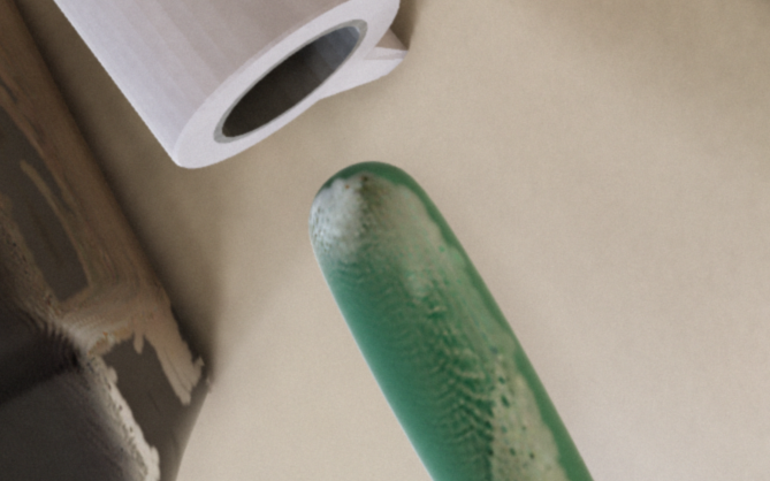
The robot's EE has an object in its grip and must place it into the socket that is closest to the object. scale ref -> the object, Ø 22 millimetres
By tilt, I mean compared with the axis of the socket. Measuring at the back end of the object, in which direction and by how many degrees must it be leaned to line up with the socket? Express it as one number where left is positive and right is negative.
-8°

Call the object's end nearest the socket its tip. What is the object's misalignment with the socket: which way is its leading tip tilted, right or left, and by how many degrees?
Right, 8 degrees

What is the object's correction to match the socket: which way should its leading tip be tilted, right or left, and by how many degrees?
Left, 8 degrees

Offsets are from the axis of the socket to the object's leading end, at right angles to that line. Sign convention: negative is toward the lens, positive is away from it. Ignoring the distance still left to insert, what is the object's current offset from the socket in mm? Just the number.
15.2

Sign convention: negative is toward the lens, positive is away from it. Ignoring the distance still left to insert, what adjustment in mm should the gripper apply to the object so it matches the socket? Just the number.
-15.2

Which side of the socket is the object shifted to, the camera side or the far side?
The far side, 15.2 mm.

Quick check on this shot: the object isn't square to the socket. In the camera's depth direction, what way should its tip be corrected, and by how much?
Toward the camera, 8°

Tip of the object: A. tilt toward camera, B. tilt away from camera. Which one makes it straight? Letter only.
A

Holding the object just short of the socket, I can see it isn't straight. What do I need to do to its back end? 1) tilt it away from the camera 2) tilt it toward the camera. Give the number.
1
